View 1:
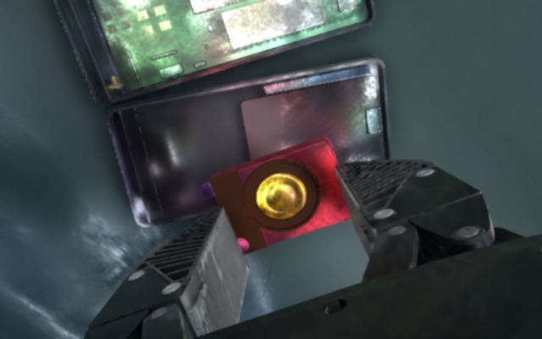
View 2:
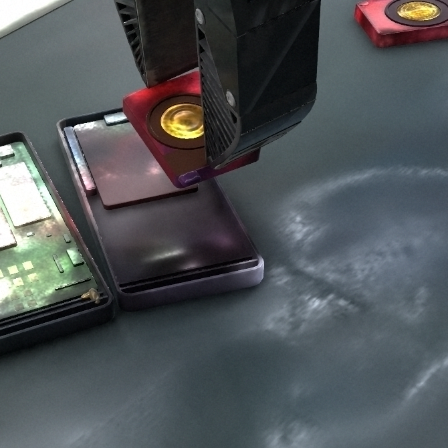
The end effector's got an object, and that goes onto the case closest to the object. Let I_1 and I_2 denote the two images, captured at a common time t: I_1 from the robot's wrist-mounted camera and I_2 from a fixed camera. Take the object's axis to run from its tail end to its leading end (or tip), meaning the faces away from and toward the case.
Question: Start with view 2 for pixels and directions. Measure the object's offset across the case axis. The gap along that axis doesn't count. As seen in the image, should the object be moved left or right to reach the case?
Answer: Left
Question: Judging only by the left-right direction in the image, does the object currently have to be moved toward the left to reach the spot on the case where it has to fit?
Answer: Yes
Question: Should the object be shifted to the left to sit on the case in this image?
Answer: Yes
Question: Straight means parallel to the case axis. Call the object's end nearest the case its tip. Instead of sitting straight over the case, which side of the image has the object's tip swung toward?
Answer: Left
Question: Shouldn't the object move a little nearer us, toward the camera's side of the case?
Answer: Yes
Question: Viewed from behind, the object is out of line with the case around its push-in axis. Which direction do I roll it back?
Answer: Clockwise
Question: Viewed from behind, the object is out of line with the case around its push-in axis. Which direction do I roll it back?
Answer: Clockwise
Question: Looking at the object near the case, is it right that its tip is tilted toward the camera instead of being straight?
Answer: No
